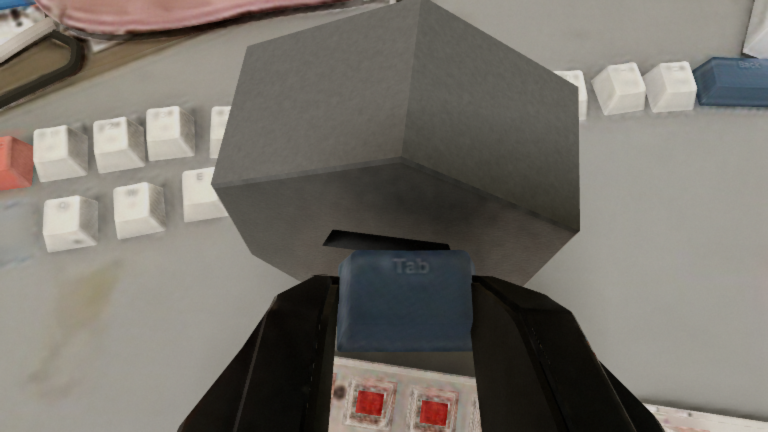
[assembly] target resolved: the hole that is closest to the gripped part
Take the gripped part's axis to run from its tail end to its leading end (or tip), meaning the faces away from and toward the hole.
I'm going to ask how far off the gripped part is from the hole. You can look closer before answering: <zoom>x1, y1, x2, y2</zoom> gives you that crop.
<zoom>270, 62, 640, 432</zoom>
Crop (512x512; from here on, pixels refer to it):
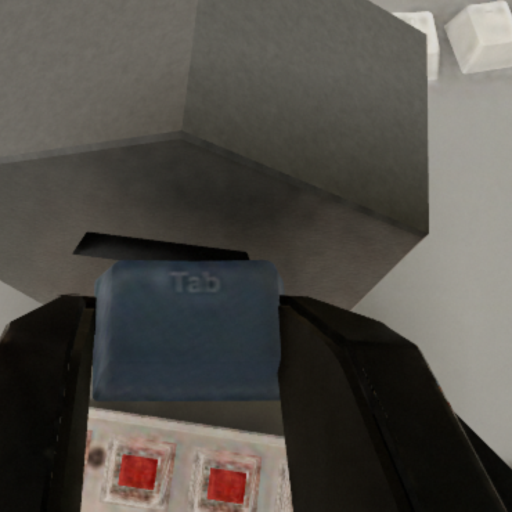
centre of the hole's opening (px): (165, 254)
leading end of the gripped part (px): (191, 266)
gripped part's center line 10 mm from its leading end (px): (194, 334)
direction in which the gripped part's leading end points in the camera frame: [-0.01, -0.90, 0.43]
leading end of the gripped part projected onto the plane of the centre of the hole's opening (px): (194, 237)
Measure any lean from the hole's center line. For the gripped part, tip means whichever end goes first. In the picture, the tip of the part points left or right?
left
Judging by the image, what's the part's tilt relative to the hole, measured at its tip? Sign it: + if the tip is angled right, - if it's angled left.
-7.7°
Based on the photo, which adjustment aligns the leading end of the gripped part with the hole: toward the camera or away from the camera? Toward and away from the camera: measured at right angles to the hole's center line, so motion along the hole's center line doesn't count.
away
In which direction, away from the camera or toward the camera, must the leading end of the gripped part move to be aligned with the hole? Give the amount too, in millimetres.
9 mm away
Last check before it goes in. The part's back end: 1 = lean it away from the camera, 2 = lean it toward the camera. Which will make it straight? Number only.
1
